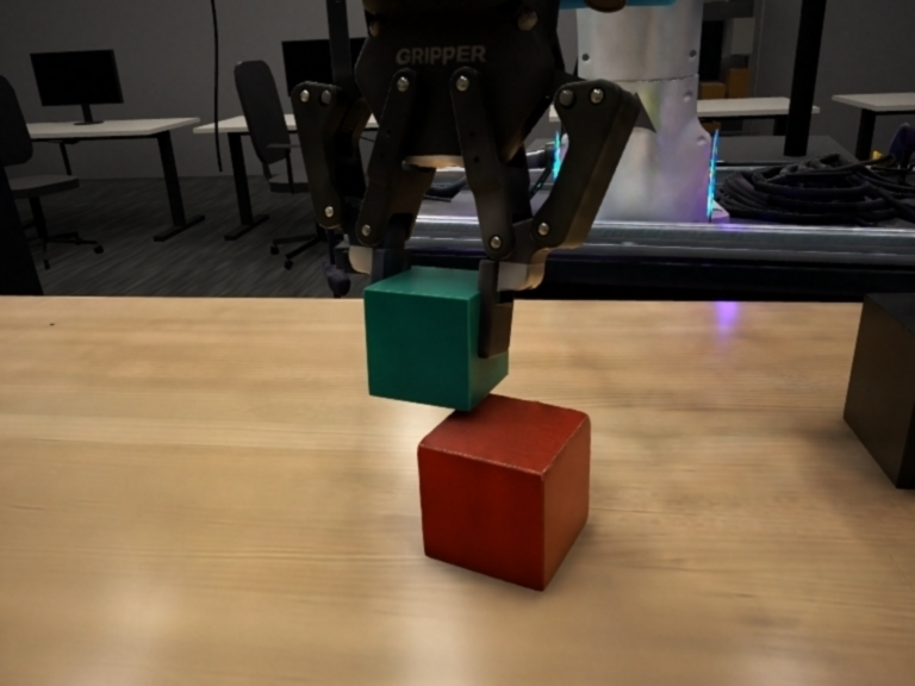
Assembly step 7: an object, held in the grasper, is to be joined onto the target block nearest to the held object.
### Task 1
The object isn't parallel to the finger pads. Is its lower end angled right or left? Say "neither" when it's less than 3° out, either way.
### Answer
neither

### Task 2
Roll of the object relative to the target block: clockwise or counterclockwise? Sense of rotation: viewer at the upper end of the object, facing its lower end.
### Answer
counterclockwise

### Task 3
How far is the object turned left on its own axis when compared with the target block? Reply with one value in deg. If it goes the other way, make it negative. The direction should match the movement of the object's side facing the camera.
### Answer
-5

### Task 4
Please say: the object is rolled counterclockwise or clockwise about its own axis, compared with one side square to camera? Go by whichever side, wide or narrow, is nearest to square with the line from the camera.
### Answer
clockwise

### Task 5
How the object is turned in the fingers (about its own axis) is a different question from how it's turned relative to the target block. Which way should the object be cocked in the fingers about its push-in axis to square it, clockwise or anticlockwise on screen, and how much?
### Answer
clockwise, 5°

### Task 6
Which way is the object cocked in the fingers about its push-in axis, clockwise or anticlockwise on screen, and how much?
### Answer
anticlockwise, 5°

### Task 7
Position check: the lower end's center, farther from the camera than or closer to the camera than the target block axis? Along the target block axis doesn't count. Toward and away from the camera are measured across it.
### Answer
farther

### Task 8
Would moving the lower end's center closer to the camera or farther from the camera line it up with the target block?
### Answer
closer

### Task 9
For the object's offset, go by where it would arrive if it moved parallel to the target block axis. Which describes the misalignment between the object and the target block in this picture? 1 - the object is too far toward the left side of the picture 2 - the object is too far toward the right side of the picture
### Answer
1

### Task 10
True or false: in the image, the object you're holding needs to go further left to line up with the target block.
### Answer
False

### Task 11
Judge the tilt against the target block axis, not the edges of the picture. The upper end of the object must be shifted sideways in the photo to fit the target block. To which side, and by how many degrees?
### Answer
Left, 2°

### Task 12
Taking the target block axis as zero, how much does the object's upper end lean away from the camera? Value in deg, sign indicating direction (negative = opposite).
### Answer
4

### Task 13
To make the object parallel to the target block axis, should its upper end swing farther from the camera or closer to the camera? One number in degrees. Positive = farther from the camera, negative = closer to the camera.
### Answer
-4

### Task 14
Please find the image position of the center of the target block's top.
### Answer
[506, 426]

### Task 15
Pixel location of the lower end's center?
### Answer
[440, 385]

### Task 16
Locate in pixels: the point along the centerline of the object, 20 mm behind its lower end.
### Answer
[440, 339]

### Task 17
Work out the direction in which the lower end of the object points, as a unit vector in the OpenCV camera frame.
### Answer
[0.01, 0.95, 0.31]

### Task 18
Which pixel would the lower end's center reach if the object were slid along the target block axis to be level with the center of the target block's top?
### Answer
[441, 391]

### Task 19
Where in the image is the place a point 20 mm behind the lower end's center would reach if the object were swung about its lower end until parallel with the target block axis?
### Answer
[438, 340]
